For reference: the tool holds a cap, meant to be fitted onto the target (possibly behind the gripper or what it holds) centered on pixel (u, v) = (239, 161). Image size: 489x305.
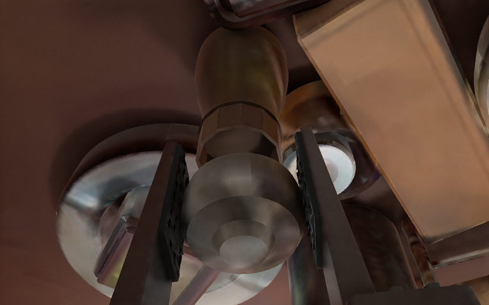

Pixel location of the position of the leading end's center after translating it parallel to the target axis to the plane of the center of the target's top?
(243, 149)

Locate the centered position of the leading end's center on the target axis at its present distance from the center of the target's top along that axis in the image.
(237, 209)

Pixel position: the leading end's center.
(242, 197)

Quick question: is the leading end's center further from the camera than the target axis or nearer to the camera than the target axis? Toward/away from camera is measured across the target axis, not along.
nearer

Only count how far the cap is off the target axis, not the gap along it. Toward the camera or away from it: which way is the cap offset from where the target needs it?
Toward

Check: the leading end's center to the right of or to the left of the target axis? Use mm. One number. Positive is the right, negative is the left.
1.7

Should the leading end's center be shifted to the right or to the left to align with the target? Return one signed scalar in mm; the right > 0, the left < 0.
-1.7

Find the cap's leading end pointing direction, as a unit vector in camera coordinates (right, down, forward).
[-0.02, -0.60, 0.80]
